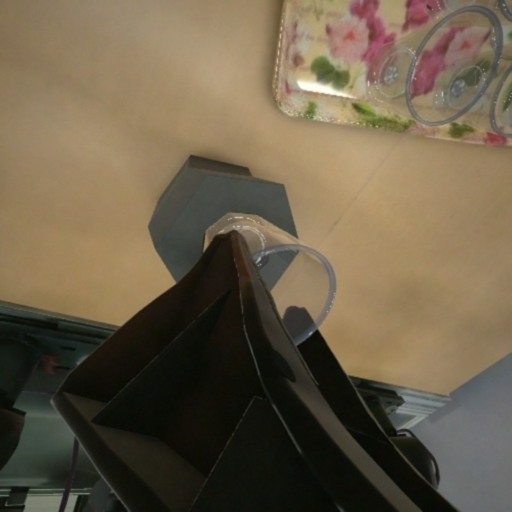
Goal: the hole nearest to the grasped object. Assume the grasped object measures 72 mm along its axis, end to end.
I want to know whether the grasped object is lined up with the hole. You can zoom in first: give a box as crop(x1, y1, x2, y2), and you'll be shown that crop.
crop(150, 150, 350, 350)
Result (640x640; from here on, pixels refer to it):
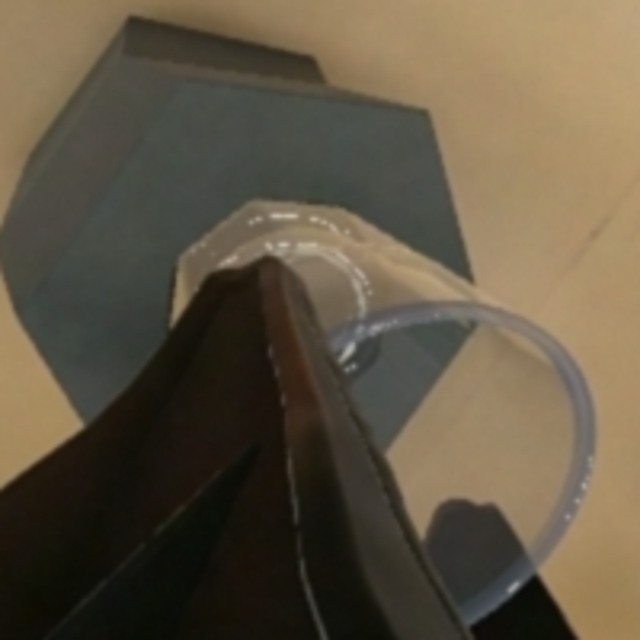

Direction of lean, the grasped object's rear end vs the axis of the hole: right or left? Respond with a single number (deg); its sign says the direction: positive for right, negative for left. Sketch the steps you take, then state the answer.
Leading end at (277, 301)
50 mm back along its center line: (356, 423)
If it were straight, that would be at (389, 397)
The difference has a component of 31.6 px left
At about 5.39 px/mm, that's 31.6 / 5.39 = 5.9 mm
Its rear end leans asin(5.9 / 50) = 7° that way, so its leading end points right
So: -7

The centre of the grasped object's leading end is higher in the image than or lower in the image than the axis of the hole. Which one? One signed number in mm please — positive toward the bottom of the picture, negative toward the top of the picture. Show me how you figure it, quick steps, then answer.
Leading end at (277, 301), hole at (284, 318)
Gap along the axis ≈ 7.2 mm
Pushed straight in, it lands at (265, 290)
Its miss has a component of 30.1 px toward the top of the picture
Scale that way ≈ 4.08 px/mm
Offset = 30.1 / 4.08 = 7.4 mm
So: -7.4

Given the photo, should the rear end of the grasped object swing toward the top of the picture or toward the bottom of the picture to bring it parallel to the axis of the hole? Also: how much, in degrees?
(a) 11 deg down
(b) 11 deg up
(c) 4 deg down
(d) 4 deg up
d
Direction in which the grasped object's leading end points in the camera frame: [-0.33, -0.45, 0.83]
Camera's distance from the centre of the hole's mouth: 19.0 cm
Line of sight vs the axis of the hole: 31 deg
